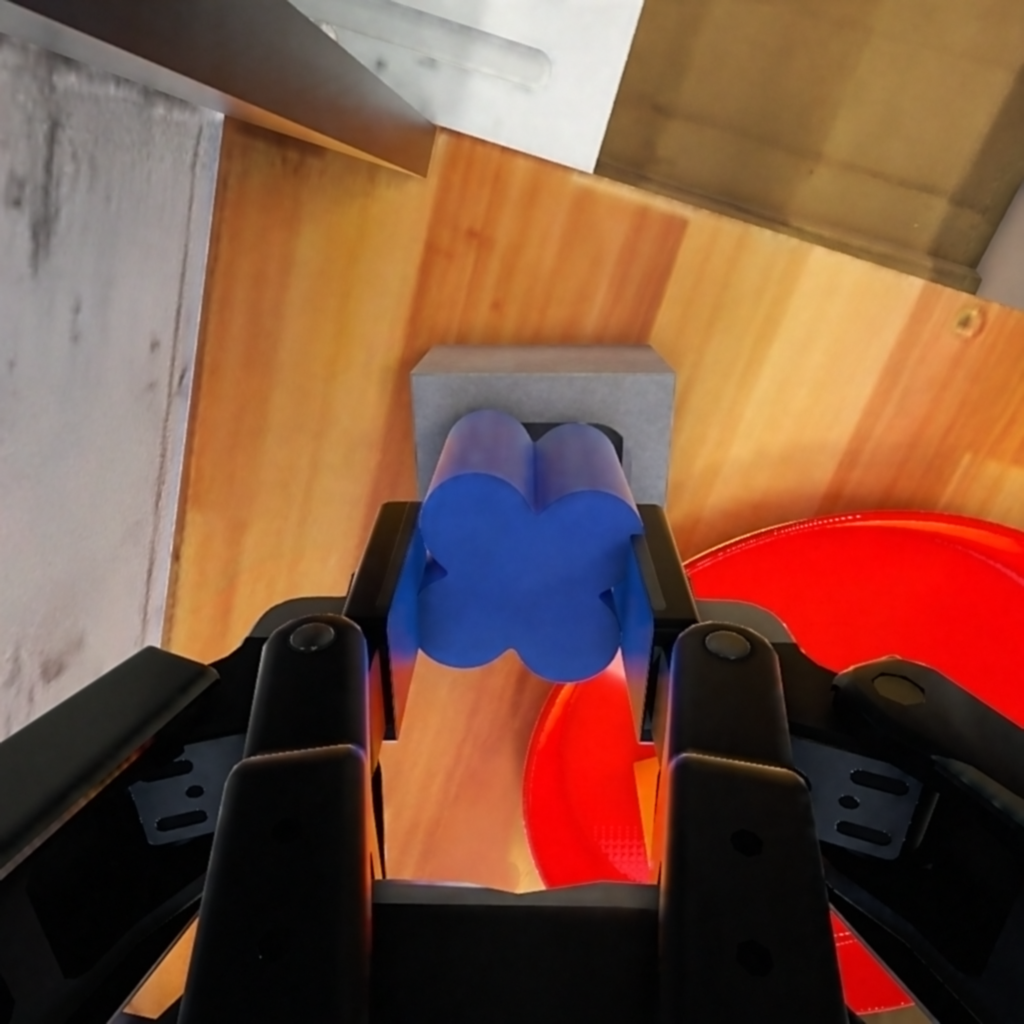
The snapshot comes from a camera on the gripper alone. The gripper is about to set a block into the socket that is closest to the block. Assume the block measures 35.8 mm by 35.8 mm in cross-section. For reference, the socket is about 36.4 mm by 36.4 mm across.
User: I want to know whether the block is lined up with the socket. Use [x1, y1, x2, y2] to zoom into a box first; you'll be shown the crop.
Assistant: [320, 280, 740, 700]
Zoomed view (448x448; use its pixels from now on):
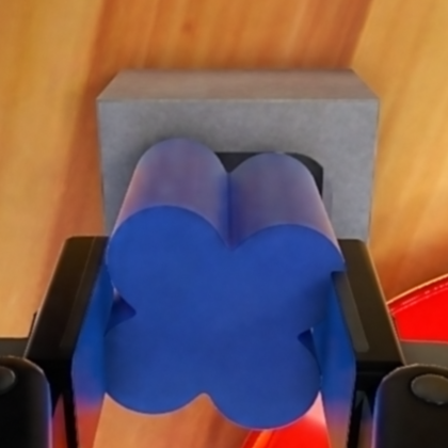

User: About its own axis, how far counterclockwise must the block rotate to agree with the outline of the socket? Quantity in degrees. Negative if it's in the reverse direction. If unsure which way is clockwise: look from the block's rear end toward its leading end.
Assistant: 9

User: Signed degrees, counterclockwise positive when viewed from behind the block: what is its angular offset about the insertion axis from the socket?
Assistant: -9

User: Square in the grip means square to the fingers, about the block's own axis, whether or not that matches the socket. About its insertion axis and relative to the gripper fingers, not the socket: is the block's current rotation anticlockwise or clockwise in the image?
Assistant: clockwise

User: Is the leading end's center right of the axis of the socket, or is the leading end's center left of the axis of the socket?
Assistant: Left

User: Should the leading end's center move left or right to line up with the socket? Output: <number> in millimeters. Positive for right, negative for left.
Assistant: 4.7

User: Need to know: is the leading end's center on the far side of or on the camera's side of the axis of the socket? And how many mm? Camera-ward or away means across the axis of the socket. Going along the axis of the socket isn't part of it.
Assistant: Camera's side, 3.0 mm

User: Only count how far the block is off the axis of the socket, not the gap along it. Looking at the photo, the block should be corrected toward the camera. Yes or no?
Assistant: No

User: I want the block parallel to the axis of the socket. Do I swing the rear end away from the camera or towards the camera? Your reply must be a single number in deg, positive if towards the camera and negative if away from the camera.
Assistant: 1

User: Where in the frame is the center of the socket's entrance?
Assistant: (241, 238)

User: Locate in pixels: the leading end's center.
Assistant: (218, 232)

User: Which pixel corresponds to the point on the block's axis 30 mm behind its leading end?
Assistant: (217, 299)

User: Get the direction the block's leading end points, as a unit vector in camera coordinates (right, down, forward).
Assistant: [0.02, -0.38, 0.92]

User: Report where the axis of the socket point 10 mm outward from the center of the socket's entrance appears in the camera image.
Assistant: (241, 256)

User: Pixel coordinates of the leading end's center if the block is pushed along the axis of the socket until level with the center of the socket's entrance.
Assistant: (218, 224)

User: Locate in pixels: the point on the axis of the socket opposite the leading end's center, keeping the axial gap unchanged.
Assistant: (241, 246)
